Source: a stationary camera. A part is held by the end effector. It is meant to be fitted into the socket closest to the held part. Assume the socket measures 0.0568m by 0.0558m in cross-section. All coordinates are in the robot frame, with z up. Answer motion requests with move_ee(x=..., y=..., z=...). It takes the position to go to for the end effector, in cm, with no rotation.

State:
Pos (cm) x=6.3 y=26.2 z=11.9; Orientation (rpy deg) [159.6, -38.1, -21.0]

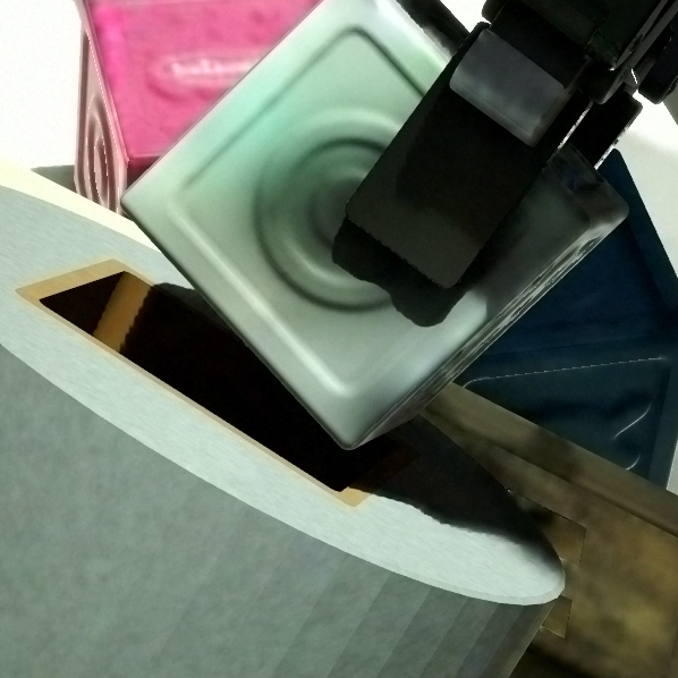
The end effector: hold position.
move_ee(x=6.3, y=26.2, z=11.9)

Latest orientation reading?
[159.6, -38.1, -21.0]
